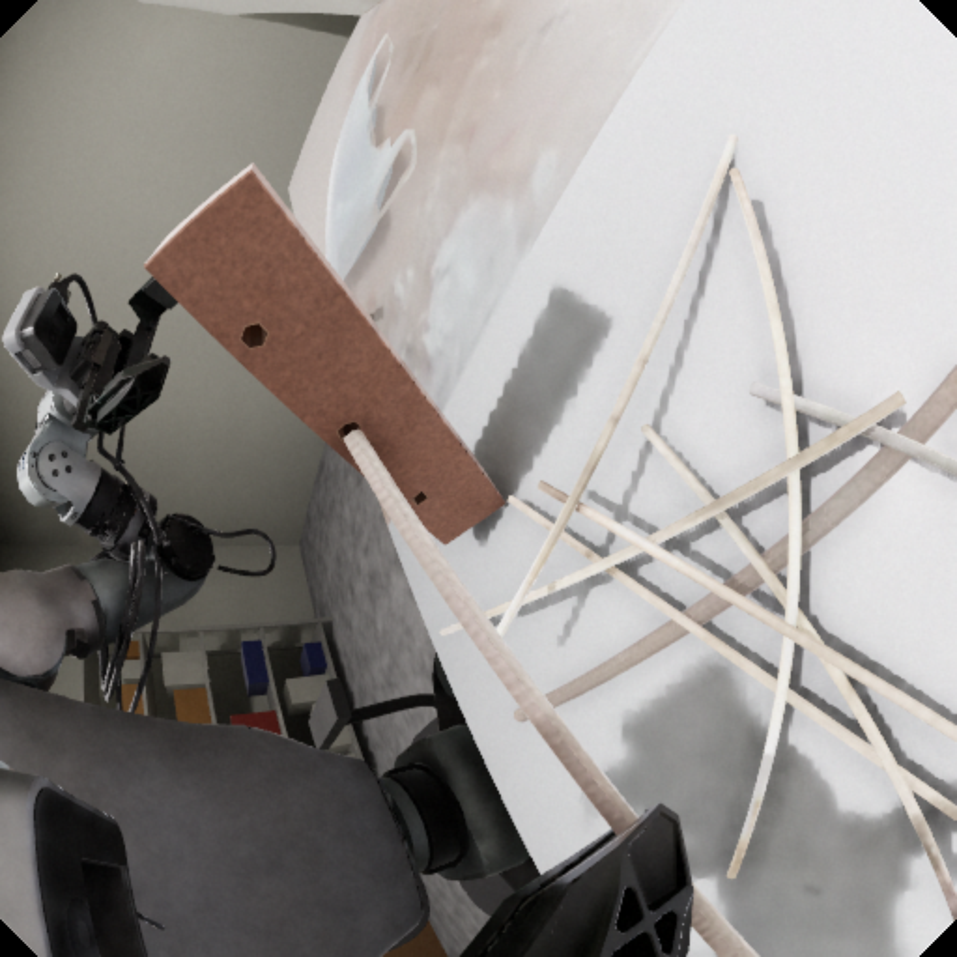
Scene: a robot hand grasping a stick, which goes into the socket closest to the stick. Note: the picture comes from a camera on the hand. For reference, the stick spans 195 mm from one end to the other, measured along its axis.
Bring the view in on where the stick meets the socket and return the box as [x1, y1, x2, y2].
[280, 330, 470, 520]
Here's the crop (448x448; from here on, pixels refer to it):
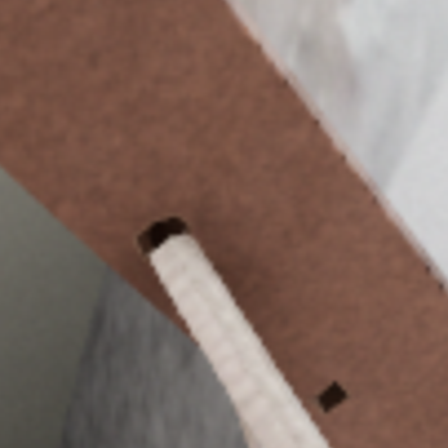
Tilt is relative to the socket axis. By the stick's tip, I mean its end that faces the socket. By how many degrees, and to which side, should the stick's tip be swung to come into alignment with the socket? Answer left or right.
7 degrees, right
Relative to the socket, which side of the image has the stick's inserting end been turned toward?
Left
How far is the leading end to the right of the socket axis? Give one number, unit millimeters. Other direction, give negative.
0.4
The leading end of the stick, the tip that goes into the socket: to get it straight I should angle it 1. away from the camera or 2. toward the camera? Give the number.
1
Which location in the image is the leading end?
[175, 255]
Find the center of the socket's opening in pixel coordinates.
[166, 241]
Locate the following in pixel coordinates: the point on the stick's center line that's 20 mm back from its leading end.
[237, 356]
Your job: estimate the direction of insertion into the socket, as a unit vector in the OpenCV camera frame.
[-0.43, -0.65, 0.63]
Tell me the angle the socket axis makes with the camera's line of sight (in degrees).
38 degrees
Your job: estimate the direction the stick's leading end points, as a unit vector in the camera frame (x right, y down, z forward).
[-0.54, -0.65, 0.53]
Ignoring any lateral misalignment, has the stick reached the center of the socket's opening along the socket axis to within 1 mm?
No
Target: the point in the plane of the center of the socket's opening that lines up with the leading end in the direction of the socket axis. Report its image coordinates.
[169, 238]
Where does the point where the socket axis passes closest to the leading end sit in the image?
[173, 258]
